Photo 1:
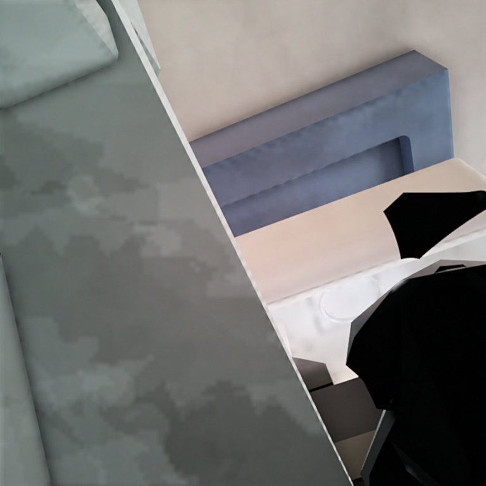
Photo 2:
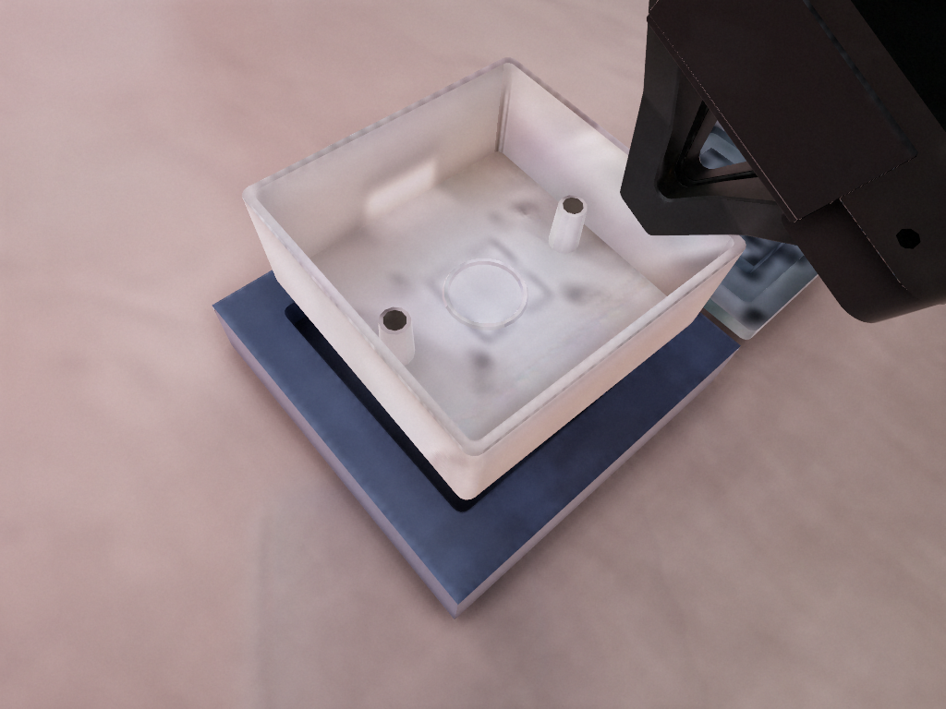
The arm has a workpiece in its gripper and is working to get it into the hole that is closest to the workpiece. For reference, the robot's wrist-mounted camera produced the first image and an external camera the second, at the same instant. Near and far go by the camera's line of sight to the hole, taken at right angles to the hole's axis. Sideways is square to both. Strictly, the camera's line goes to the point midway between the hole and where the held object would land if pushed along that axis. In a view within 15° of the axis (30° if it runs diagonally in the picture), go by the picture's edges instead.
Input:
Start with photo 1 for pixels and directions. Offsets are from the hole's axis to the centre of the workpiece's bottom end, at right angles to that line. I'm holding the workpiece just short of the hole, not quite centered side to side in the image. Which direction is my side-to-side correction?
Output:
Leftward.
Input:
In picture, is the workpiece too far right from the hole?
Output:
Yes
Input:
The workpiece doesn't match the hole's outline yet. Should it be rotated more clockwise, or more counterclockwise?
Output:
It should be rotated more counterclockwise.
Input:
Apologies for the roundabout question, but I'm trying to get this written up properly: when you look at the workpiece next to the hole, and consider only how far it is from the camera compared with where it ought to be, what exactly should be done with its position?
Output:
Move it farther from the camera
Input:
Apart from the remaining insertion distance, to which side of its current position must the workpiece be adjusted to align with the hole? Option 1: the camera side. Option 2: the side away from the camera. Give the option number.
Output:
2
